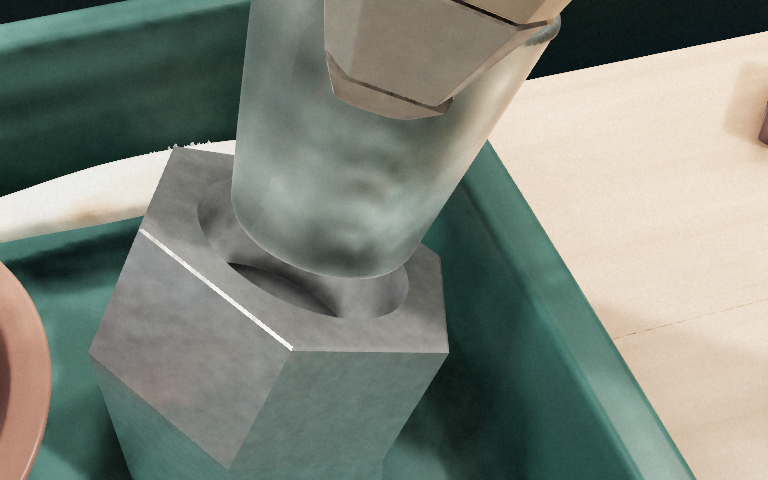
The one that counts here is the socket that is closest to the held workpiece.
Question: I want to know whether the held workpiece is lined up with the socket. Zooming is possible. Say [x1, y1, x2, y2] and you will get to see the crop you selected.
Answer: [60, 0, 530, 470]
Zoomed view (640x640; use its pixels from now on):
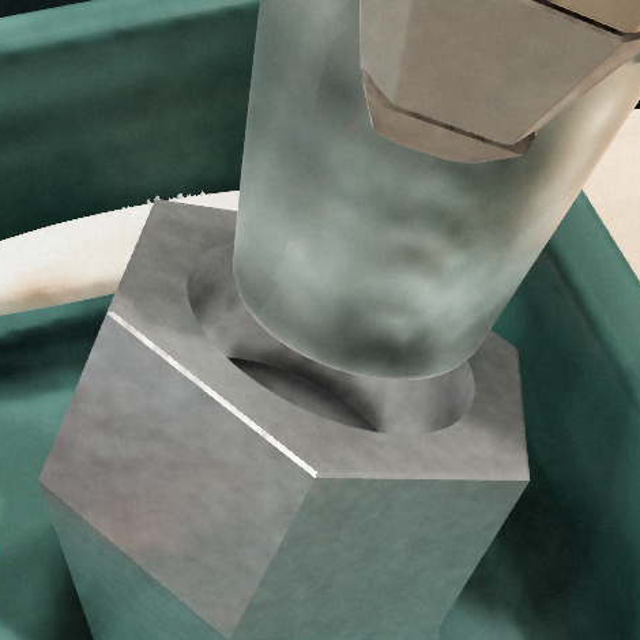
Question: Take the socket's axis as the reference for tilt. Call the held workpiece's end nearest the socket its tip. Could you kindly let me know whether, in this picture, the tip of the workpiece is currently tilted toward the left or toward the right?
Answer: The tip is tilted toward the right.
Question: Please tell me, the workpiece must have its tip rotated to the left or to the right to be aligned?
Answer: To the left.
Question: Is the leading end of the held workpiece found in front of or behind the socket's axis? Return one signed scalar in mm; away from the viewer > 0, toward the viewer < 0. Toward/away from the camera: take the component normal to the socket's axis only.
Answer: 6.2
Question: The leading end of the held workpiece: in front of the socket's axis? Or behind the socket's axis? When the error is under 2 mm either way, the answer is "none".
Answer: behind
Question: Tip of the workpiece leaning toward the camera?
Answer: No
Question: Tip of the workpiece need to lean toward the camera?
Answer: Yes
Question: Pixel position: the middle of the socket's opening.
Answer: (335, 331)
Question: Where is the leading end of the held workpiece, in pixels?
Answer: (357, 302)
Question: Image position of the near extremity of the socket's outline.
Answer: (297, 406)
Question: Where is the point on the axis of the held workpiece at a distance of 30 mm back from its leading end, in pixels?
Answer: (399, 184)
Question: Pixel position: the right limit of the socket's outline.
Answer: (475, 402)
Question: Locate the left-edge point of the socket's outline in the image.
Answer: (193, 259)
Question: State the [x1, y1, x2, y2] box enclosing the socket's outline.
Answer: [187, 240, 474, 434]
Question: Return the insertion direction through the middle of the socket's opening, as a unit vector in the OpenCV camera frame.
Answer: [-0.43, 0.78, 0.45]
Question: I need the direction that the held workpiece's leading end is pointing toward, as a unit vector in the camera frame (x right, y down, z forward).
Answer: [-0.31, 0.78, 0.53]
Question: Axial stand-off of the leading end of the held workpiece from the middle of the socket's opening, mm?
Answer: 5.3 mm
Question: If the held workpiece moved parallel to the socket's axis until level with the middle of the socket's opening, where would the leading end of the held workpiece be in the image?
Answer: (347, 322)
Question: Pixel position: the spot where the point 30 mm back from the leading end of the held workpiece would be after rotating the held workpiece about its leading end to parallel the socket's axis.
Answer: (417, 185)
